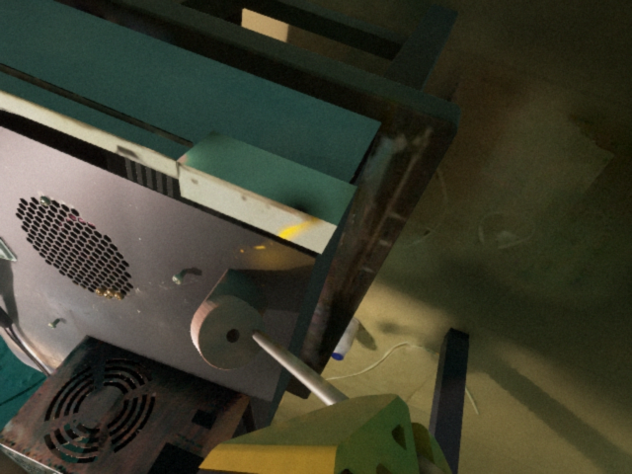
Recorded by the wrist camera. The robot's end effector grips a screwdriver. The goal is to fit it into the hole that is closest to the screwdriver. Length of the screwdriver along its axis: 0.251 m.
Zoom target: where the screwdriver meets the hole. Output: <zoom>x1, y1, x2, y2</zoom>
<zoom>200, 270, 300, 370</zoom>
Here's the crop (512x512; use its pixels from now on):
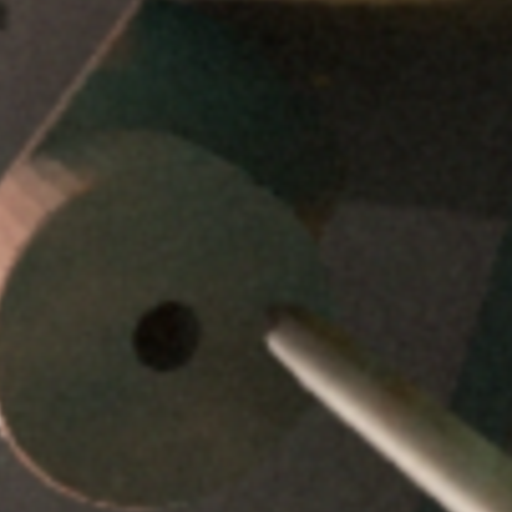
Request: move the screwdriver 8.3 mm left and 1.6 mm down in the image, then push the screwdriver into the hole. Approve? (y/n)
Yes. It's already straight, so go ahead.
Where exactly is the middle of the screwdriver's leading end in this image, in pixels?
(269, 312)
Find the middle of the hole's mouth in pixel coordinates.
(167, 336)
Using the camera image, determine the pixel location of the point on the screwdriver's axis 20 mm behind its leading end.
(349, 378)
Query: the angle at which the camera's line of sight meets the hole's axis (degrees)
21
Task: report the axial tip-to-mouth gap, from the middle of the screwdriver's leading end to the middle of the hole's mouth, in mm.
2.0
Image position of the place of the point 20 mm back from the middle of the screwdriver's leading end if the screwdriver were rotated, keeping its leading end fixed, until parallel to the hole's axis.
(348, 373)
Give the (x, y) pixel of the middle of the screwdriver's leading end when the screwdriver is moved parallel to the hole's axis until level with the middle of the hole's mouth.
(262, 306)
